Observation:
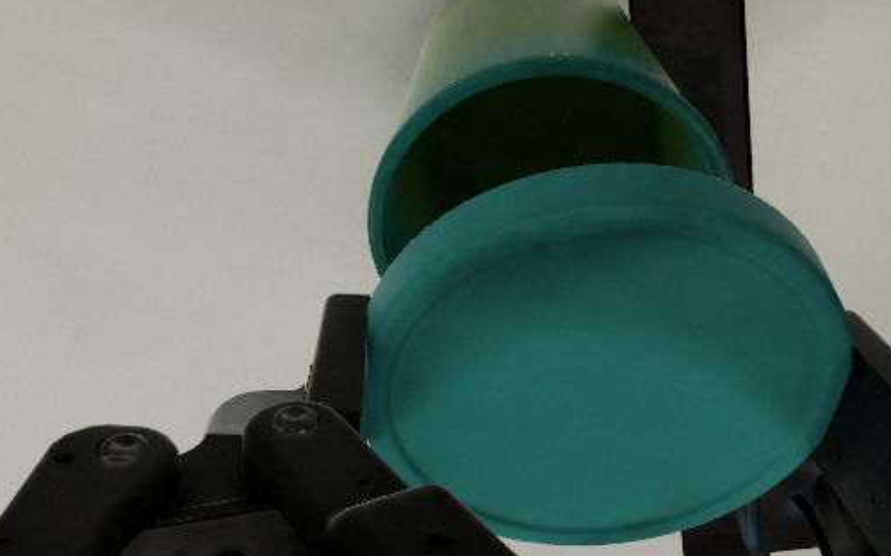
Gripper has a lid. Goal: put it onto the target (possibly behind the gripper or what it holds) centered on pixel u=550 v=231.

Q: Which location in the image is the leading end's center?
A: x=592, y=353
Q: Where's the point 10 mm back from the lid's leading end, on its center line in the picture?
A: x=602, y=402
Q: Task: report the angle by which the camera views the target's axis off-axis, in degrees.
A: 33°
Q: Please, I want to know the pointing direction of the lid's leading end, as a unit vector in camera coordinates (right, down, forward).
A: [0.00, -0.60, 0.80]
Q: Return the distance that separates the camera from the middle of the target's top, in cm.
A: 18.6 cm
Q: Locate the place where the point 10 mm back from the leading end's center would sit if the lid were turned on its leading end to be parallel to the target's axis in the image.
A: x=600, y=397
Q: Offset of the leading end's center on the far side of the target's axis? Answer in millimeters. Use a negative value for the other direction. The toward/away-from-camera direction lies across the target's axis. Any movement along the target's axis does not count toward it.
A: 3
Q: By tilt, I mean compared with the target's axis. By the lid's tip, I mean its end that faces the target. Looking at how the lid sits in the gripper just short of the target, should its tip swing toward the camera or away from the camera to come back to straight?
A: Its tip should swing 6° away from the camera.
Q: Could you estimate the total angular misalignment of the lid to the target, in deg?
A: 6°
